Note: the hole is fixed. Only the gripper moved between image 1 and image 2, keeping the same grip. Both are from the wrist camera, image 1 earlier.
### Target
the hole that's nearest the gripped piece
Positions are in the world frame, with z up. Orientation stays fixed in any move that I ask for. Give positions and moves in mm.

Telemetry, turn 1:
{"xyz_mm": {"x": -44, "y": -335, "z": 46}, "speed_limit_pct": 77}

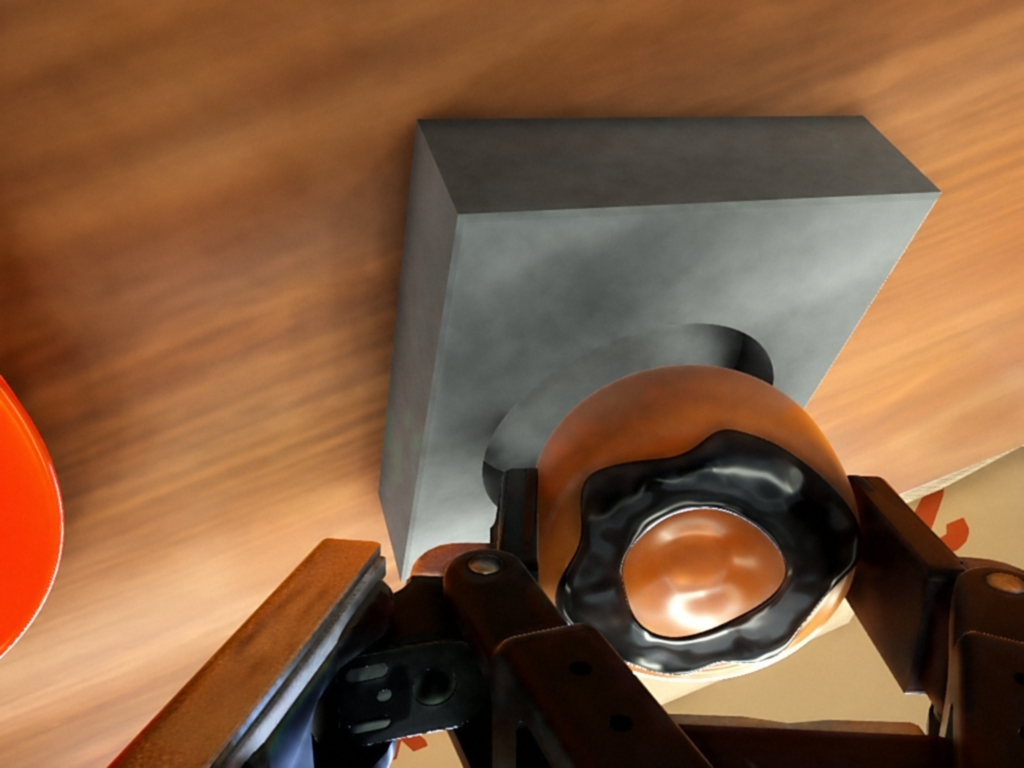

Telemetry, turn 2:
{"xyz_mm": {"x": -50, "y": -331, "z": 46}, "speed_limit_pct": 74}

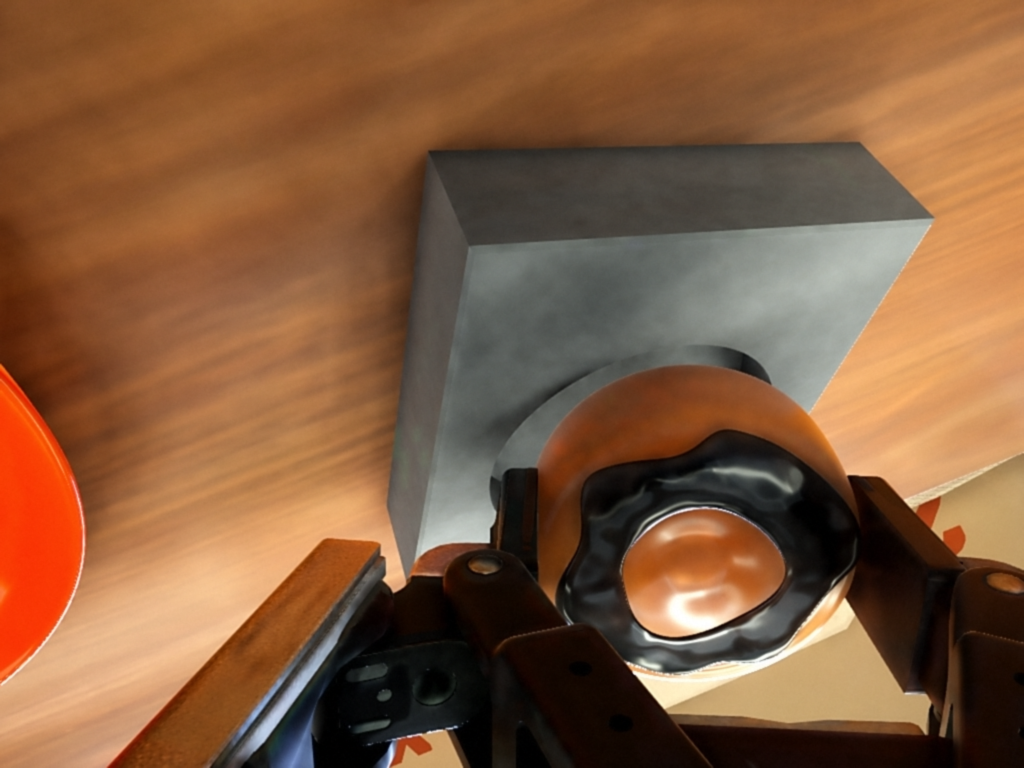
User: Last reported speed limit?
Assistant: 74%
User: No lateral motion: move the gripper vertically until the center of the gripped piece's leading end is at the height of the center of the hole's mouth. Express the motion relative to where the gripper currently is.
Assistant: {"x": 0, "y": 0, "z": -15}
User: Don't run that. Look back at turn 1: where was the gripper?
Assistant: {"x": -44, "y": -335, "z": 46}
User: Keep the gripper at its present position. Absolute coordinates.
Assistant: {"x": -50, "y": -331, "z": 46}
